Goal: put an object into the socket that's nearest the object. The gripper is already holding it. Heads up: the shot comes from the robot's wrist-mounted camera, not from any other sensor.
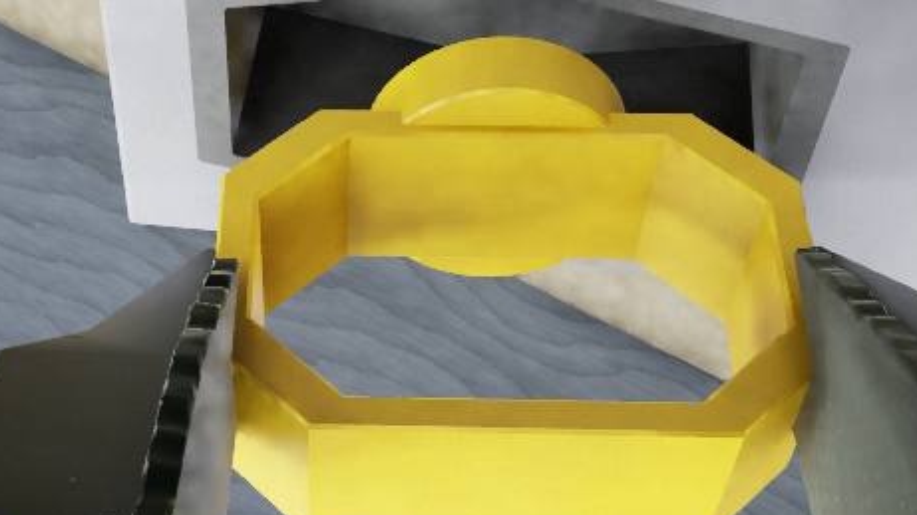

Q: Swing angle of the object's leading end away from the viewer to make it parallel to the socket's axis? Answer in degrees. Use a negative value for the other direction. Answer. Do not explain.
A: 1
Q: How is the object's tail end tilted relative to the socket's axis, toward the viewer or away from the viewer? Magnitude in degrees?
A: 1° away
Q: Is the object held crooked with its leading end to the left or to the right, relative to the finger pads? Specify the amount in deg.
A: 1° left
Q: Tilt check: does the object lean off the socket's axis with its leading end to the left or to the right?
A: left
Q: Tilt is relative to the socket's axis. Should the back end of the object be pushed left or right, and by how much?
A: Left, 6°
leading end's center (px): (493, 136)
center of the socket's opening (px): (499, 108)
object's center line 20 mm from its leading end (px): (503, 302)
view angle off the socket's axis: 42°
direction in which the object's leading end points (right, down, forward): [0.04, -0.82, 0.57]
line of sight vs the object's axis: 44°
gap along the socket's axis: 3.6 mm
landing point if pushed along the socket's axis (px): (496, 109)
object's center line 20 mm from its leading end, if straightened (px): (479, 299)
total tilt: 6°
